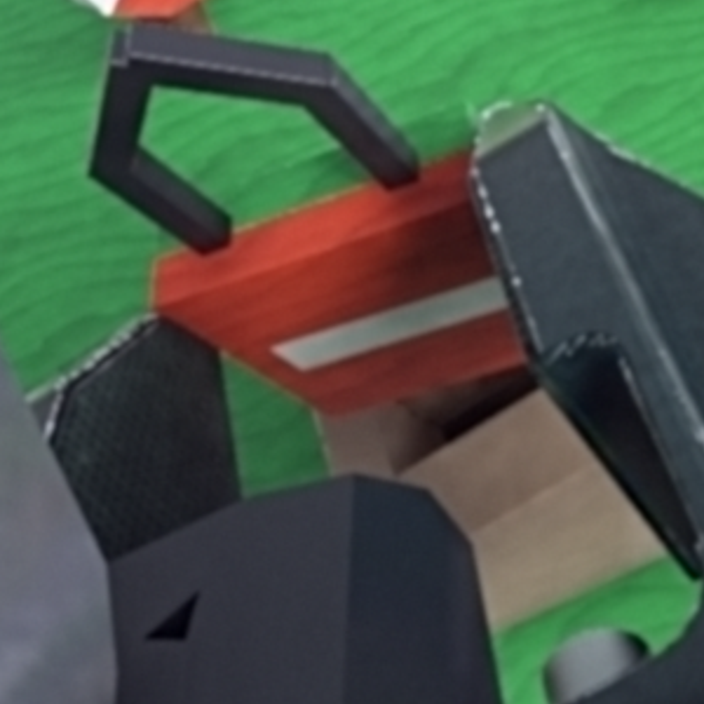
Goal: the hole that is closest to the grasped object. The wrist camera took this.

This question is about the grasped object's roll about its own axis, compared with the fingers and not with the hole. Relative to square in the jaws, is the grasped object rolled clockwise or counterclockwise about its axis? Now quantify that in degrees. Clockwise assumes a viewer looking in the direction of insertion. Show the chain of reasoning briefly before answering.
Across its leading end, its midline runs from (329, 376) to (595, 295)
Square in the fingers, that would run from (333, 405) to (586, 267)
So it's rolled about 12° clockwise
Answer: clockwise, 12°

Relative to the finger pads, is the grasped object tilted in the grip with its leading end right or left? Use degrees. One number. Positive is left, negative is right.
0

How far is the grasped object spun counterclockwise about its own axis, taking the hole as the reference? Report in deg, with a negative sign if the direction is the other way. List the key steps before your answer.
Across its leading end, its midline runs from (329, 376) to (595, 295)
Matched to the hole, that would run from (334, 408) to (584, 264)
So it's rolled about 14° clockwise
Answer: -14

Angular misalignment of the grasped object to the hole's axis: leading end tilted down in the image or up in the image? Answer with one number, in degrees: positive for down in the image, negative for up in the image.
+5

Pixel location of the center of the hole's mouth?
(495, 362)

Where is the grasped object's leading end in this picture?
(458, 337)

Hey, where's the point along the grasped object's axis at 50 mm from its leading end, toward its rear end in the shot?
(241, 147)

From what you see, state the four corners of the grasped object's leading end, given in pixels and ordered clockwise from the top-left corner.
(328, 334), (586, 253), (604, 340), (331, 420)

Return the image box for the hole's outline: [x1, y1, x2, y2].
[366, 249, 636, 478]

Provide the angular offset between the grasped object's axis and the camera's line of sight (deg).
33°

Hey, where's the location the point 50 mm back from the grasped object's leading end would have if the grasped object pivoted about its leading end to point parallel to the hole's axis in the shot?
(212, 185)

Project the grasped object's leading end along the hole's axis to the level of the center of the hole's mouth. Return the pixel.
(500, 363)
